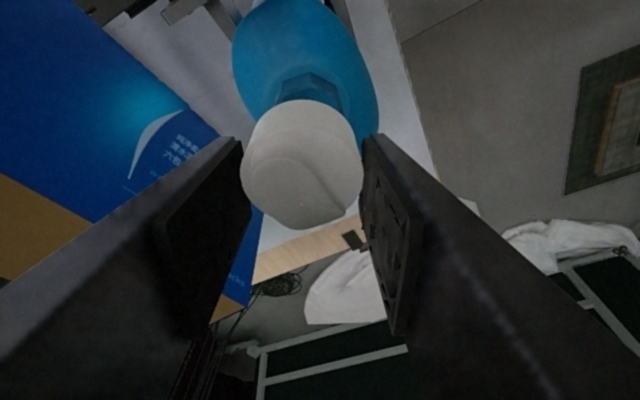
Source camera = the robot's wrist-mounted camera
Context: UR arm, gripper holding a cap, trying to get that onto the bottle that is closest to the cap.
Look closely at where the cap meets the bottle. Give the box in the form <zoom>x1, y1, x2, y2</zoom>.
<zoom>210, 30, 440, 260</zoom>
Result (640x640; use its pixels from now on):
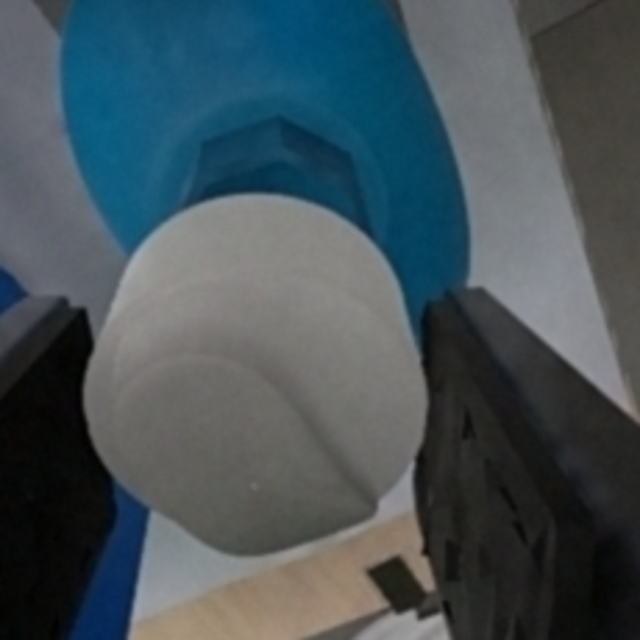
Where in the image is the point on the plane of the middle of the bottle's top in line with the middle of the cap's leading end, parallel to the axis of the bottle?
(260,274)
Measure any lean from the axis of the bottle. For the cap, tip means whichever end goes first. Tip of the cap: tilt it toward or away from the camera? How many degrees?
Away, 2°
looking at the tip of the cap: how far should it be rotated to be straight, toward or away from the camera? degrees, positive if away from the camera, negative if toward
+2°
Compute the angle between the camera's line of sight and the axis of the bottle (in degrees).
24°
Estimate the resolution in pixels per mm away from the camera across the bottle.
7.7
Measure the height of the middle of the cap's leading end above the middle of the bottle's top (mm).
15.0 mm
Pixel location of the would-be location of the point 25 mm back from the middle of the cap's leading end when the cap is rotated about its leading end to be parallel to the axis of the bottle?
(264,482)
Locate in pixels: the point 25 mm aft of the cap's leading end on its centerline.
(253,491)
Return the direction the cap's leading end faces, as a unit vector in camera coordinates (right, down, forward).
[-0.01, -0.67, 0.75]
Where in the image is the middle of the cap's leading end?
(261,335)
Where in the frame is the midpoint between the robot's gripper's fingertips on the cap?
(261,414)
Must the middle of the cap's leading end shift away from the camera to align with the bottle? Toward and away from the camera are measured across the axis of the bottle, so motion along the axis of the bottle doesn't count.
No
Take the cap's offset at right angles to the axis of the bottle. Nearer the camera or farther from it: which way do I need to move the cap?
Nearer the camera.
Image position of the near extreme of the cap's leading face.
(255,193)
